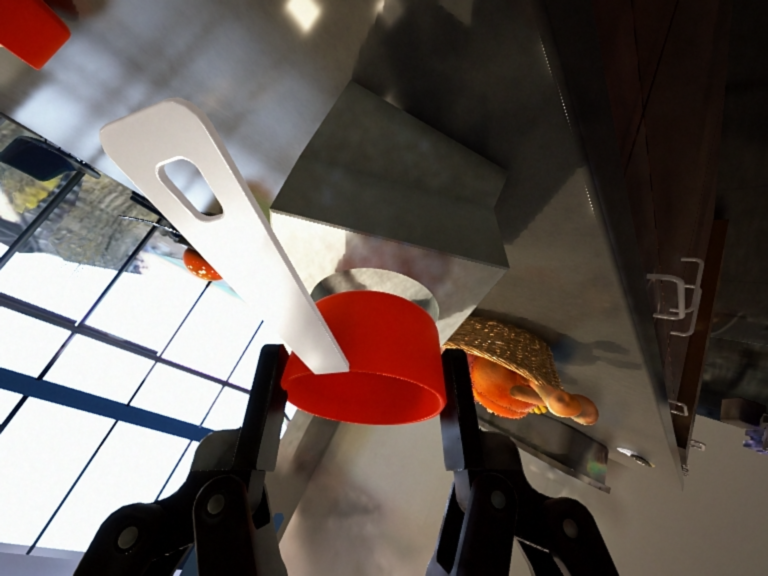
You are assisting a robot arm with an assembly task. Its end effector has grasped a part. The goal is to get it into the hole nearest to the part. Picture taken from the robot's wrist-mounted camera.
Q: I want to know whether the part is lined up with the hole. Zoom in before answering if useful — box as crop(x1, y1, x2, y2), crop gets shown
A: crop(220, 150, 510, 440)
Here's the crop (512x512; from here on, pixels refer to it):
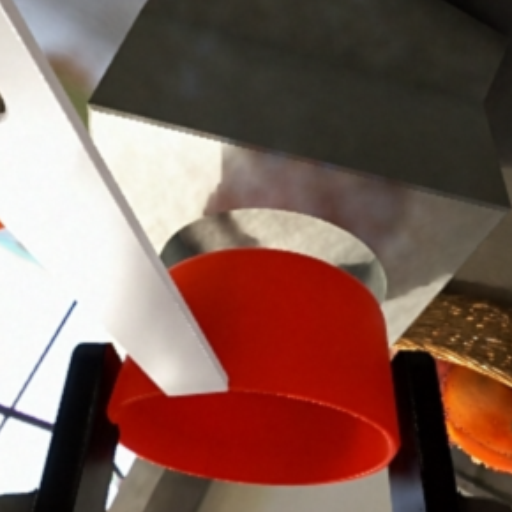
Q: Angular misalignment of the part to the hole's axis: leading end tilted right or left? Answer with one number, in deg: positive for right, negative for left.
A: -0.8
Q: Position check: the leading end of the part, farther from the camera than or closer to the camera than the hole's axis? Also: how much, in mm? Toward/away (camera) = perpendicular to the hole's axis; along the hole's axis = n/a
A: 5.8 mm closer
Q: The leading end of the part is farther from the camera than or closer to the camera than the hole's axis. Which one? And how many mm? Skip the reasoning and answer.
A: 5.8 mm closer
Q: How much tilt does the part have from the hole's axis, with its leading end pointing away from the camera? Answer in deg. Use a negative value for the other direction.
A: -0.7
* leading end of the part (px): (266, 312)
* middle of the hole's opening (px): (271, 287)
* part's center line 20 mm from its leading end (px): (258, 386)
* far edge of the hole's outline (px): (264, 342)
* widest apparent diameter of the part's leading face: 222 px
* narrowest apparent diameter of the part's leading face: 117 px
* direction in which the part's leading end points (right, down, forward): [0.07, -0.77, 0.63]
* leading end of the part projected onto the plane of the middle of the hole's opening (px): (271, 275)
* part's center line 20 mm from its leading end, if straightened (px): (257, 386)
